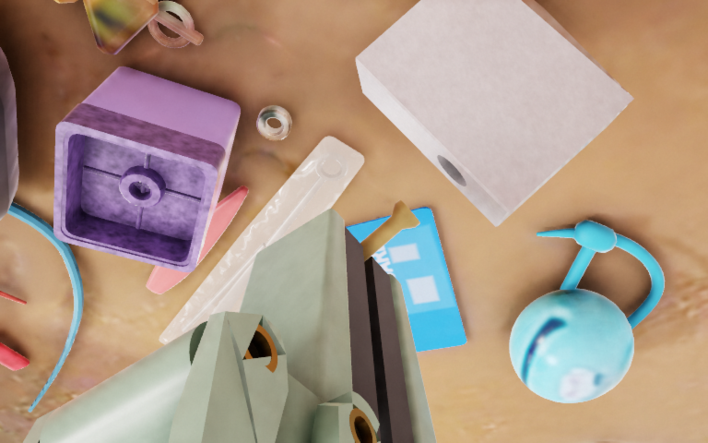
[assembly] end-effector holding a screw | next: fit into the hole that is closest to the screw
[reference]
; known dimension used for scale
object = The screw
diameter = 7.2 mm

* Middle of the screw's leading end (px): [410, 211]
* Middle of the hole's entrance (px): [451, 170]
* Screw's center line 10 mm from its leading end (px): [376, 239]
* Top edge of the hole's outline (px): [437, 155]
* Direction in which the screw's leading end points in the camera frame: [0.76, -0.65, -0.02]
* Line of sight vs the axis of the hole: 76°
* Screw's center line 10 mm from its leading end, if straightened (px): [377, 240]
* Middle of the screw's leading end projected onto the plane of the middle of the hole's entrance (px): [456, 169]

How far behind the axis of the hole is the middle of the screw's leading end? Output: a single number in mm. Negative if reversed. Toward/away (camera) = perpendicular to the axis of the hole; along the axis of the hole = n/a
-4

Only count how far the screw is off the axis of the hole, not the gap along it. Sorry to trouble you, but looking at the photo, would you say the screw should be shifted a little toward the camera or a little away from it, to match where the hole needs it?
away

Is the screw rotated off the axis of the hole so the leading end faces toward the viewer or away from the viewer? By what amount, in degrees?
3° toward
